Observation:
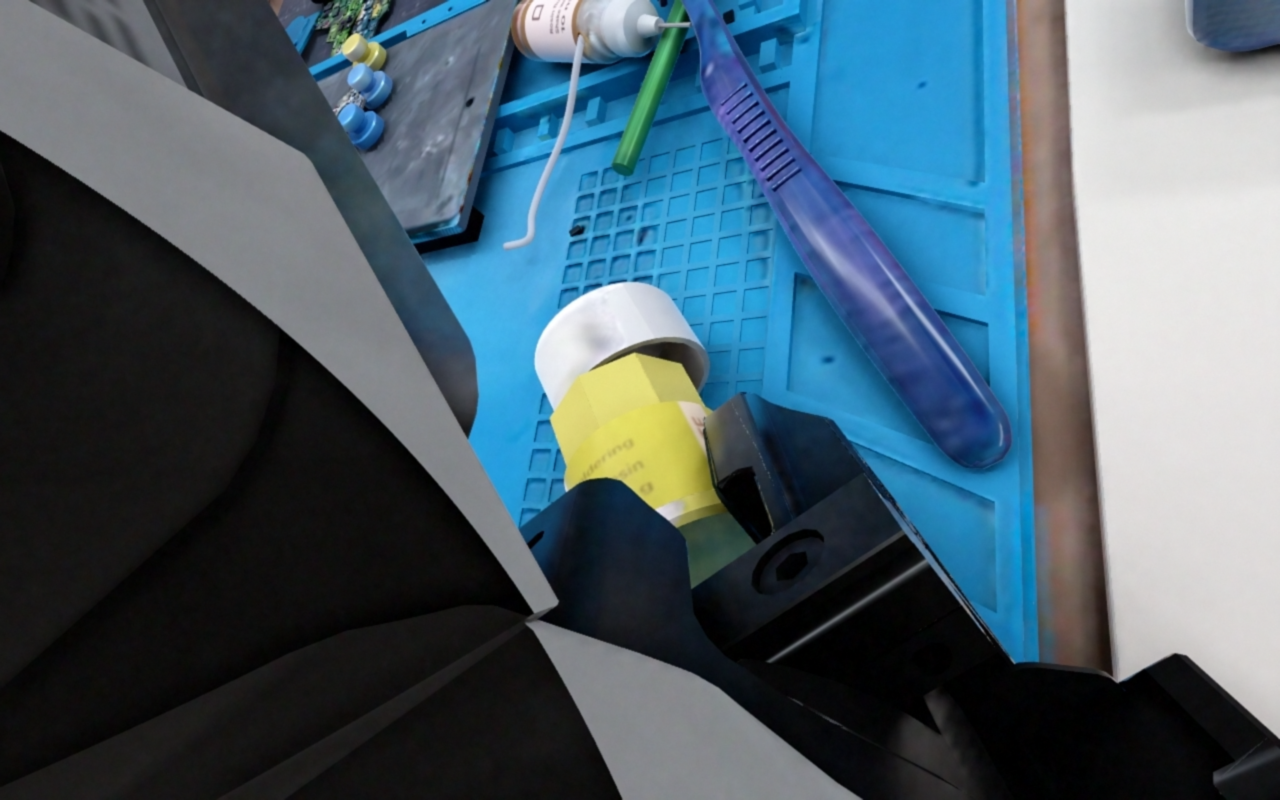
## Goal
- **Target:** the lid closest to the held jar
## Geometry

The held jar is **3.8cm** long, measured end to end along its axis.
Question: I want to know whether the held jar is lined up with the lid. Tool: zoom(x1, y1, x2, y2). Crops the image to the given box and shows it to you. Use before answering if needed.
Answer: zoom(430, 240, 820, 630)
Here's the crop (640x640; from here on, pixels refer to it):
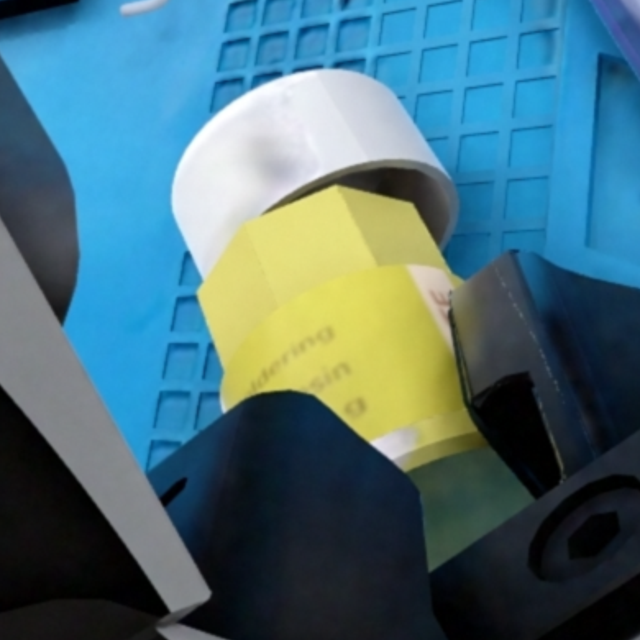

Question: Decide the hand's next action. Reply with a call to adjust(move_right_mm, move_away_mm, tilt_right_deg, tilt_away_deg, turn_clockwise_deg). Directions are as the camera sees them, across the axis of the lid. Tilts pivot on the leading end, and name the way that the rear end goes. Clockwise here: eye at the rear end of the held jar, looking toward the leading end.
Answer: adjust(4.0, 3.0, 3, 6, 0)
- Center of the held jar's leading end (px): (315, 275)
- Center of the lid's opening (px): (340, 255)
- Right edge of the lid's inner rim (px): (449, 196)
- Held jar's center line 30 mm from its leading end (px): (404, 472)
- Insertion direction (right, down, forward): [-0.41, -0.74, 0.53]
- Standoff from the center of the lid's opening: 2.8 mm
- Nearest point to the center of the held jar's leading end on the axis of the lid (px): (348, 271)
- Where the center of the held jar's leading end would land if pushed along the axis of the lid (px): (306, 259)
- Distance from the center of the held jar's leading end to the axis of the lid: 5.0 mm
